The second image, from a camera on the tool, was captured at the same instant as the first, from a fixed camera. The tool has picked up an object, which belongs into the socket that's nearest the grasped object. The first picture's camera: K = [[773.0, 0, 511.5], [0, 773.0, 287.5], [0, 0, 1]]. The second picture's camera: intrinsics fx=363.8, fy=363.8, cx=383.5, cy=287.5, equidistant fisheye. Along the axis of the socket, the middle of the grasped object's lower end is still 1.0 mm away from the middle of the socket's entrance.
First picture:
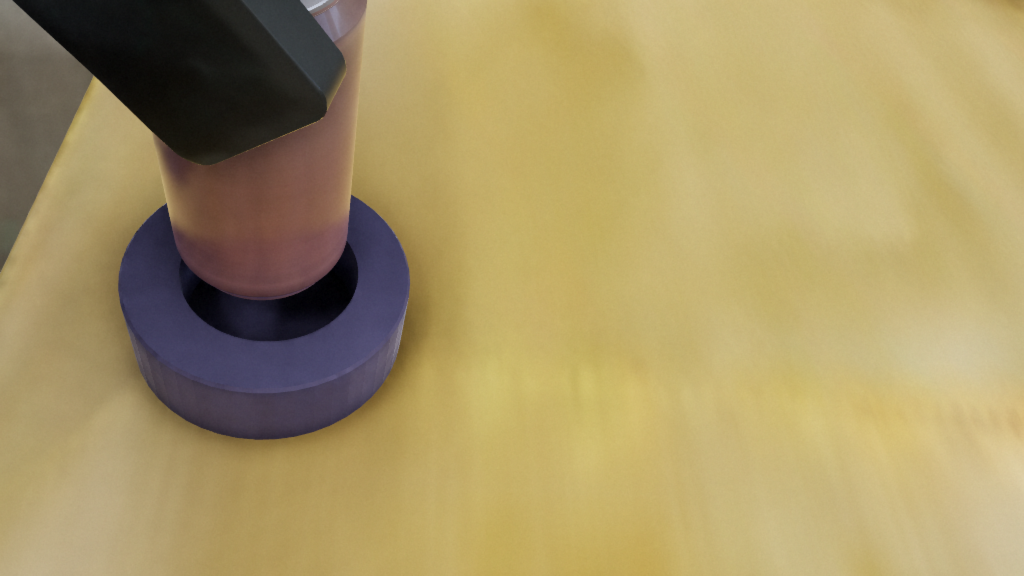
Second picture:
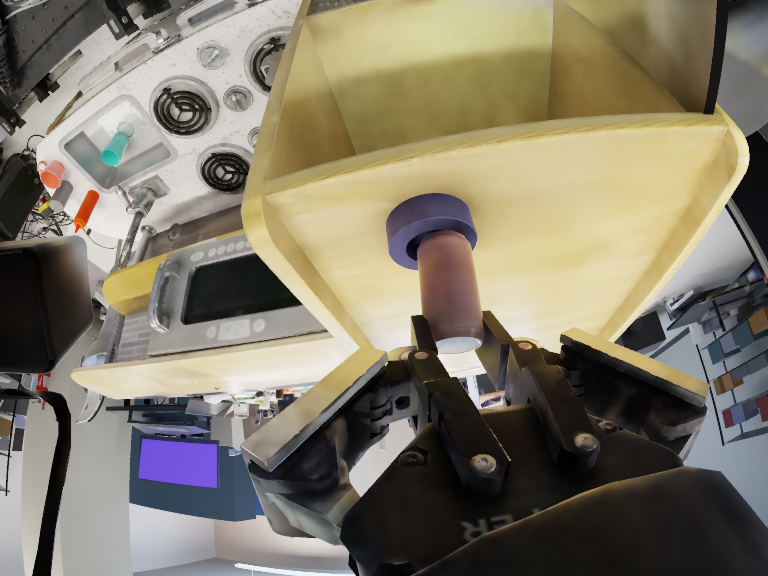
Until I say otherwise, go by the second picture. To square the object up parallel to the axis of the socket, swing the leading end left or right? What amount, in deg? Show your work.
Leading end at (443, 244)
50 mm back along its center line: (454, 337)
If it were straight, that would be at (461, 336)
The difference has a component of 7.3 px left
At about 2.25 px/mm, that's 7.3 / 2.25 = 3.2 mm
Its rear end leans asin(3.2 / 50) = 4° that way, so its leading end points right
Answer: Left, 4°
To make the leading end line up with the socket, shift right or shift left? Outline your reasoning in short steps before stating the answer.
Leading end at (443, 244), socket at (433, 247)
Gap along the axis ≈ 1.0 mm
Pushed straight in, it lands at (442, 242)
Its miss has a component of 10.1 px right
Scale that way ≈ 1.95 px/mm
Offset = 10.1 / 1.95 = 5.2 mm
Answer: Left
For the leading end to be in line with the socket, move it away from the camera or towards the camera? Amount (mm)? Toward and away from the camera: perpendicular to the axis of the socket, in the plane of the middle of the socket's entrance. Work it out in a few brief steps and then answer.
The second picture: leading end at (443, 244), socket at (433, 247)
The first picture: leading end at (264, 241), socket at (271, 269)
Let g be the gap along the axis, d the offset away from the second picture's camera, and s the offset to the right in the second picture
s ≈ 5.2 mm
In the second picture it looks -0.3 mm out along the axis: 0.82 g + 0.57 d - 0.01 s = -0.3
In the first picture it looks -1.0 mm across the axis (right is positive): 0.99 d + 0.16 s = -1.0
Solving: g = 1.0 mm, d = -1.9 mm
Answer: Away, 1.9 mm
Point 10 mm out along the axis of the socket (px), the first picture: (270, 230)
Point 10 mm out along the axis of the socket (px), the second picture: (436, 263)
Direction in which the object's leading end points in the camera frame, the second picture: [-0.02, -0.88, 0.48]
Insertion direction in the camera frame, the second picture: [-0.09, -0.87, 0.49]
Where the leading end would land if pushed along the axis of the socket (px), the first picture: (264, 245)
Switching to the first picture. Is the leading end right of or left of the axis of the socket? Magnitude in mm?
Left, 1.0 mm
